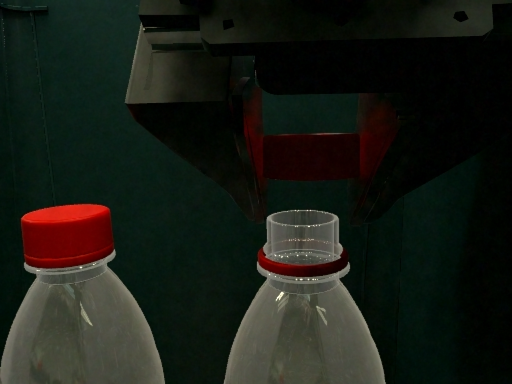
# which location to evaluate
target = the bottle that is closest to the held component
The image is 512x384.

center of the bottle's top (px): (302, 217)
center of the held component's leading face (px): (310, 175)
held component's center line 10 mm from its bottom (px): (310, 144)
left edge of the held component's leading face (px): (262, 175)
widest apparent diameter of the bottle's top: 72 px
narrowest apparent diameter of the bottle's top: 16 px
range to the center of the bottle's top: 15.0 cm
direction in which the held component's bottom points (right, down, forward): [0.03, 0.99, 0.14]
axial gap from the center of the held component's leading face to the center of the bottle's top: 15.3 mm
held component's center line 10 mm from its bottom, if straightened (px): (310, 144)
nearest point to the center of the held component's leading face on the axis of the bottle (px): (301, 173)
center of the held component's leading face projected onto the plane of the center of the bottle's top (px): (311, 220)
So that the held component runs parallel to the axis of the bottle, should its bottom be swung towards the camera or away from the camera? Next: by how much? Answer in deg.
1° away
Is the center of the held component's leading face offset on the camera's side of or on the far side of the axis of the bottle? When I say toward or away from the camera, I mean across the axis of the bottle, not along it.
camera's side
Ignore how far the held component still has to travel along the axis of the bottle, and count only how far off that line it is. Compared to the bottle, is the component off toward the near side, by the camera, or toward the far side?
Toward the near side, 5.4 mm.
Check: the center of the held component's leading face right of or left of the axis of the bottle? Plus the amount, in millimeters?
3.0 mm right
